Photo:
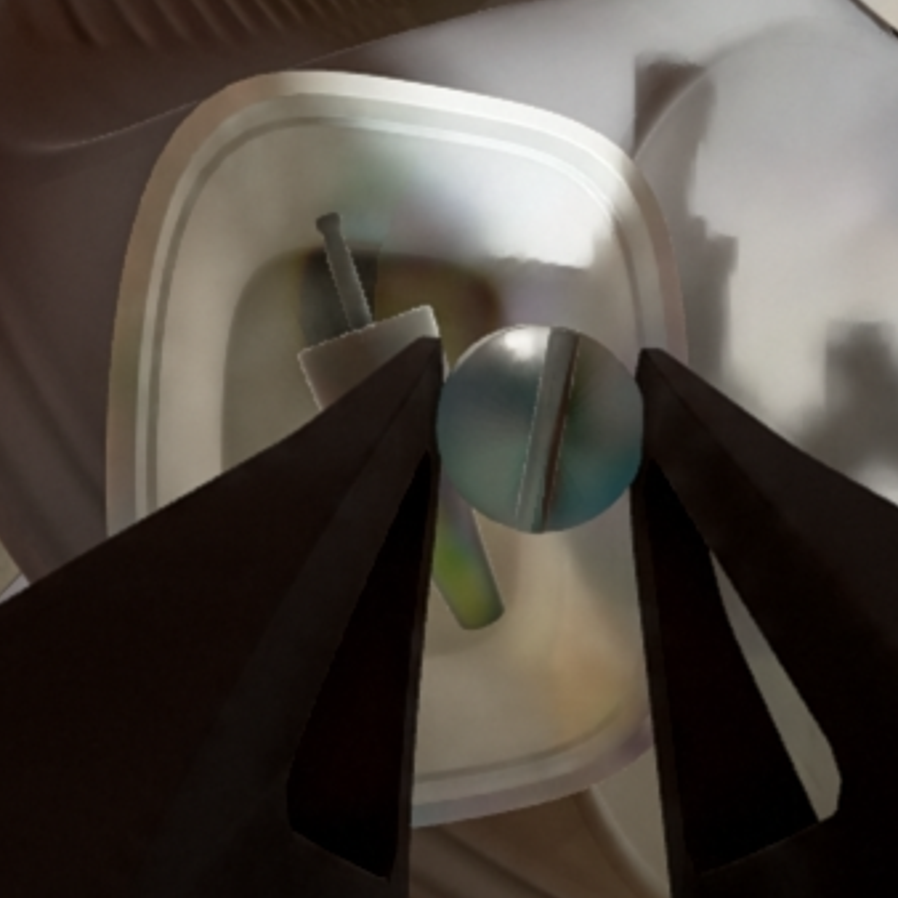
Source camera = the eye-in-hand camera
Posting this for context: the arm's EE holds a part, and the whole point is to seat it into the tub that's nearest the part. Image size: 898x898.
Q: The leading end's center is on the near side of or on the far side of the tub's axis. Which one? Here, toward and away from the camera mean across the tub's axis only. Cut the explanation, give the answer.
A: Far side

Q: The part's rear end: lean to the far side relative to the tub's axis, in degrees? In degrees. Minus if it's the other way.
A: -18

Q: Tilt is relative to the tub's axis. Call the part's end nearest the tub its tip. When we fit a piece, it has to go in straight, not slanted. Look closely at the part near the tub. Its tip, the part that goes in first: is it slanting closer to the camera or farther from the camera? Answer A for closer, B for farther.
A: B

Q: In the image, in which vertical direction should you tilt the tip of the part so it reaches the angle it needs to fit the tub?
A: Down

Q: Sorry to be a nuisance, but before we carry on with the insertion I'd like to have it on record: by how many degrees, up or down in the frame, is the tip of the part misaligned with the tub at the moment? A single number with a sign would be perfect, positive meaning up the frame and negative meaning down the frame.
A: +7°

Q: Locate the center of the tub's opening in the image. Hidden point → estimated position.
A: [428, 448]

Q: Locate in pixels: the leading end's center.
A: [534, 422]

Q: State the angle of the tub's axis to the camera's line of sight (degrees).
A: 13

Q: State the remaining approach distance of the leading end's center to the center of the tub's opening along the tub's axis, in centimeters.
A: Can't tell exactly from nearly end-on: about 0 to 0.7 cm. A look from the side would settle it.

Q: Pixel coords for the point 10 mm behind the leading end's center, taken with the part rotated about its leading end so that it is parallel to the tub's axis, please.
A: [565, 417]

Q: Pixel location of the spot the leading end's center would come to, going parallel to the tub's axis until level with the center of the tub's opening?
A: [519, 425]
